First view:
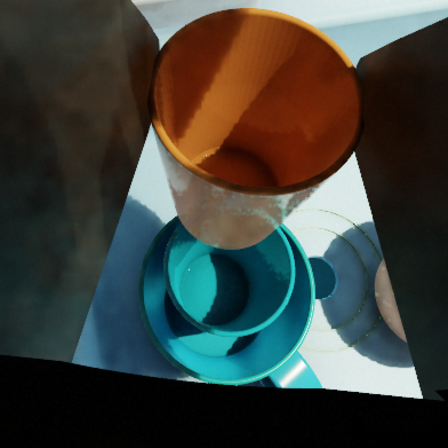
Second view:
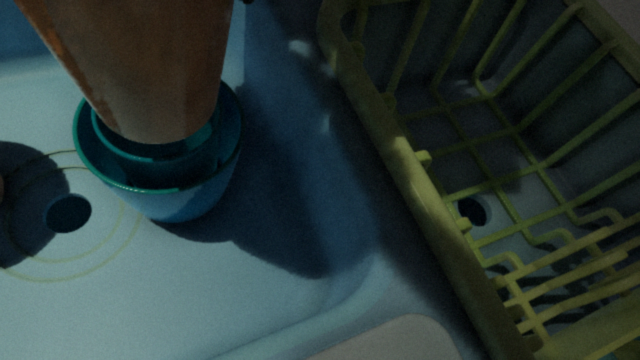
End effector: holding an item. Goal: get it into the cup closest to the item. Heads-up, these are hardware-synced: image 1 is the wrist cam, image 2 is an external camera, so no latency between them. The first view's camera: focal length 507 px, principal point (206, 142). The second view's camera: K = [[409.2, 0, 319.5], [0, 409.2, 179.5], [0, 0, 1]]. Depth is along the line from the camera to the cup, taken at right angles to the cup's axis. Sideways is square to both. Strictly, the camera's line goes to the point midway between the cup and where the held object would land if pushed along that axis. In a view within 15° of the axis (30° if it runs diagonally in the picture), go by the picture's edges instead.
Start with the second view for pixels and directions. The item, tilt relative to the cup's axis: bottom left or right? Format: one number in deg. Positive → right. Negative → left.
0
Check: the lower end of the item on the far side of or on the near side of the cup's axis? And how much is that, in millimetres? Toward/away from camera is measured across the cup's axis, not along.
Near side, 14.8 mm
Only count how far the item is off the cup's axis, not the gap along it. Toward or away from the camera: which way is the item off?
Toward the camera
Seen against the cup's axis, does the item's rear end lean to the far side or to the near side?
Near side
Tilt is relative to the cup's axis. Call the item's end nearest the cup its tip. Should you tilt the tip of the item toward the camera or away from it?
toward
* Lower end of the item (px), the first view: (228, 196)
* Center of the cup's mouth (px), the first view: (230, 265)
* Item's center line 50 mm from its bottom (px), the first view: (255, 98)
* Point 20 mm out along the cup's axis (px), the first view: (239, 252)
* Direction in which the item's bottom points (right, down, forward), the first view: [-0.07, 0.47, 0.88]
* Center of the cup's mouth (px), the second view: (159, 108)
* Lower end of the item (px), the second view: (158, 95)
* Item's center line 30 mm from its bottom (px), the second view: (136, 5)
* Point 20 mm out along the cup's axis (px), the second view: (148, 64)
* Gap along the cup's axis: 23.6 mm
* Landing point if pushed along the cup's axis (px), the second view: (170, 144)
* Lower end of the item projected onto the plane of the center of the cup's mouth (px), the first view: (219, 219)
